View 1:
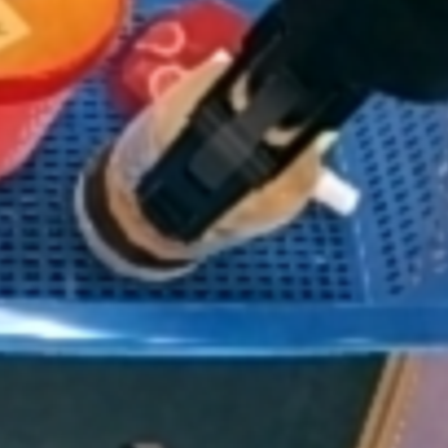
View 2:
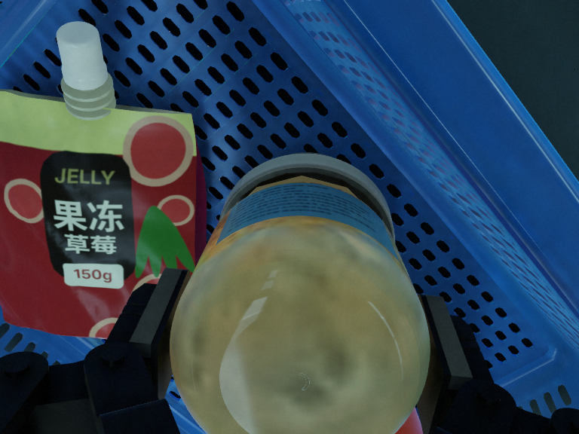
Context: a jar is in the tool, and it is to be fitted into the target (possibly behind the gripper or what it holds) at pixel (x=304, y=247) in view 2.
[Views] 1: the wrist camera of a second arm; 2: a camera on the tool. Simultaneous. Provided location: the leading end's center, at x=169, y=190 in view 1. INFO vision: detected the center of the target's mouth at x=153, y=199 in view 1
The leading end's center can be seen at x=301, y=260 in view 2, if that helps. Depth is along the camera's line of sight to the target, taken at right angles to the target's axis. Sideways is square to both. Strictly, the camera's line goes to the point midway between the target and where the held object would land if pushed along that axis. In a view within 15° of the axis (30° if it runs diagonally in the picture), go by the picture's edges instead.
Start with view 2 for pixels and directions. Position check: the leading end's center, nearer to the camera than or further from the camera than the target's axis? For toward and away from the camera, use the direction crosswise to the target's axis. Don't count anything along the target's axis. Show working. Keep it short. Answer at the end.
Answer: View 2: leading end at x=301, y=260, target at x=304, y=247
View 1: leading end at x=169, y=190, target at x=153, y=199
Let g be the gap along the axis, d the offset away from view 2's camera, and s the offset to the right in view 2
s ≈ -1.0 mm
In view 2 it looks 4.6 mm out along the axis: 0.53 g + 0.85 d = 4.6
In view 1 it looks 3.4 mm across the axis (right is positive): -0.99 d - 0.1 s = 3.4
Solving: g = 14.0 mm, d = -3.3 mm
Final answer: Nearer
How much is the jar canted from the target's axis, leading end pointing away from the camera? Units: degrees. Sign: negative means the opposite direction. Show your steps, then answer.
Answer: If it were straight, the jar would be seen about 33° from end-on
It's seen about 22° from end-on
Its back end leans 33 - 22 = 11° nearer to the camera, so its leading end points further from the camera
Final answer: 11
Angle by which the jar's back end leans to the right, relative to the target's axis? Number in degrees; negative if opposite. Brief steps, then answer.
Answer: Leading end at x=301, y=260
50 mm back along its center line: x=299, y=326
If it were straight, that would be at x=295, y=355
The difference has a component of 2.8 px to the right
At about 3.52 px/mm, that's 2.8 / 3.52 = 0.8 mm
Its back end leans asin(0.8 / 50) = 1° that way, so its leading end points to the left
Final answer: 1
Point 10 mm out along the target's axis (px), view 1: x=160, y=190
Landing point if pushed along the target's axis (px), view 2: x=302, y=240
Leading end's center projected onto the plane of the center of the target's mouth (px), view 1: x=160, y=203
